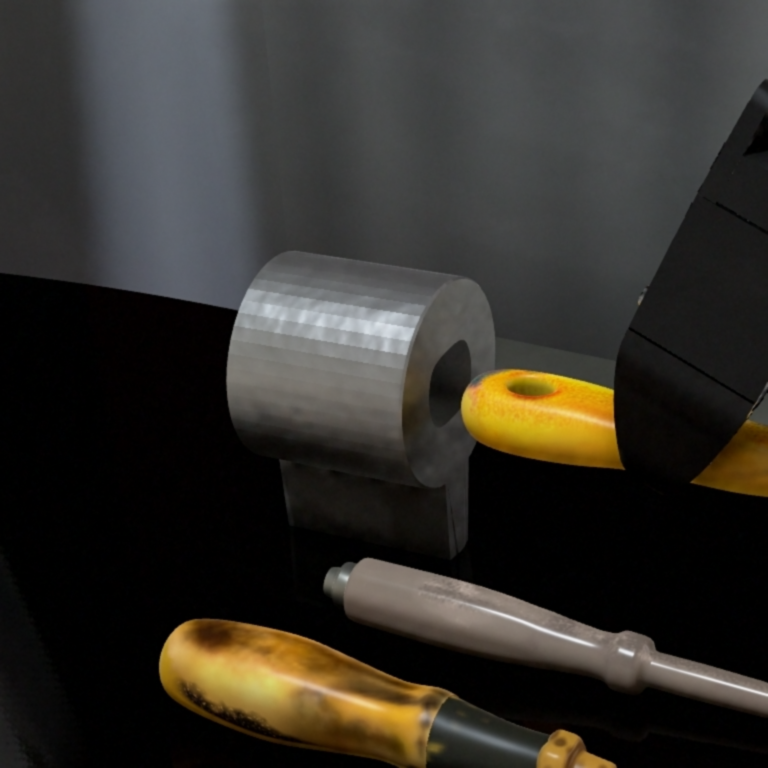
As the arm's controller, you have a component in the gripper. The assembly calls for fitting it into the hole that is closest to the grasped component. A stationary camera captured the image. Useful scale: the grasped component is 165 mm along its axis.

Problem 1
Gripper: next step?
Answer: Shift the component 3.2 mm up in the image and 7.1 mm away from the camera. Then slide it straight in.

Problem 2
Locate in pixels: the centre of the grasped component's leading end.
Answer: (463, 400)

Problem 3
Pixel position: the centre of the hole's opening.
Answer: (450, 383)

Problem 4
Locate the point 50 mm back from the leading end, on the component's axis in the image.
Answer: (682, 444)

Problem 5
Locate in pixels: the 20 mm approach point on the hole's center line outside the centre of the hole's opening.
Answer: (534, 398)

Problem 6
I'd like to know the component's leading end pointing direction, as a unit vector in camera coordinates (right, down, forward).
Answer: [-0.88, -0.17, 0.45]

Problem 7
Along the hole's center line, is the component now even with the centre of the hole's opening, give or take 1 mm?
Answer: no

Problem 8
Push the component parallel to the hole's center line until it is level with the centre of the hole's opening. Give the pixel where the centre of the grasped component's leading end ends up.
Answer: (434, 395)
